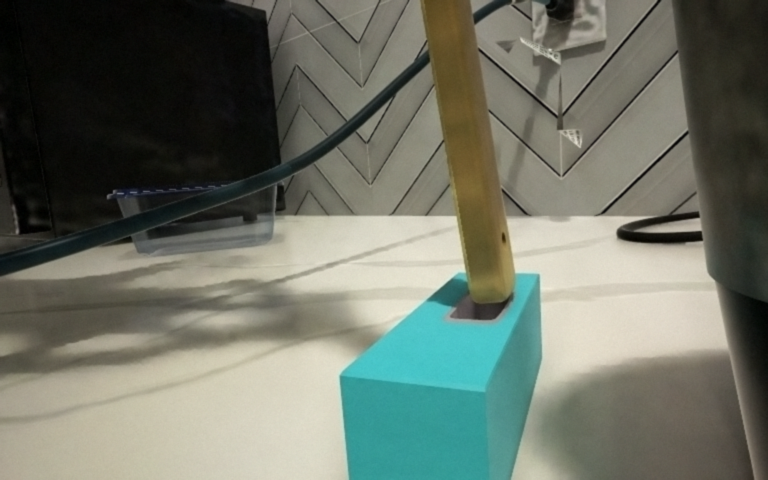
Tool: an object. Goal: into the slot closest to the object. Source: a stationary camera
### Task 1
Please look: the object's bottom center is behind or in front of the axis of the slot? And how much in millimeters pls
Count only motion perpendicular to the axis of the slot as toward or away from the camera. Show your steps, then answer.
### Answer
Bottom at [497, 296], slot at [483, 304]
Gap along the axis ≈ 1.3 mm
Pushed straight in, it lands at [497, 300]
Its miss has a component of 3.2 px away from the viewer
Scale that way ≈ 1.07 px/mm
Offset = 3.2 / 1.07 = 3.0 mm
=> Behind, 3.0 mm

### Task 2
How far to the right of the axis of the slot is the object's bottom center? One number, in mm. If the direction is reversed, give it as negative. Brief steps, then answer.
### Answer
Bottom at [497, 296], slot at [483, 304]
Gap along the axis ≈ 1.3 mm
Pushed straight in, it lands at [497, 300]
Its miss has a component of 14.3 px to the right
Scale that way ≈ 3.94 px/mm
Offset = 14.3 / 3.94 = 3.6 mm
=> 3.6

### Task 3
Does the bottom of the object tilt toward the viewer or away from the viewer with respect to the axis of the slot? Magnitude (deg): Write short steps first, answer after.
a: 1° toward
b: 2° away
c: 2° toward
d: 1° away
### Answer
If it were straight, the object would be seen about 75° from end-on
It's seen about 77° from end-on
Its back end leans 77 - 75 = 2° away from the viewer, so its bottom points toward the viewer
=> c

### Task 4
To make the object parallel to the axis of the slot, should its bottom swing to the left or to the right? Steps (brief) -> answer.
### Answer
Bottom at [497, 296]
50 mm back along its center line: [466, 104]
If it were straight, that would be at [488, 99]
The difference has a component of 22.0 px to the left
At about 4.09 px/mm, that's 22.0 / 4.09 = 5.4 mm
Its back end leans asin(5.4 / 50) = 6° that way, so its bottom points to the right
=> Left

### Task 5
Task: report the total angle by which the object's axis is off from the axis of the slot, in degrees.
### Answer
7°
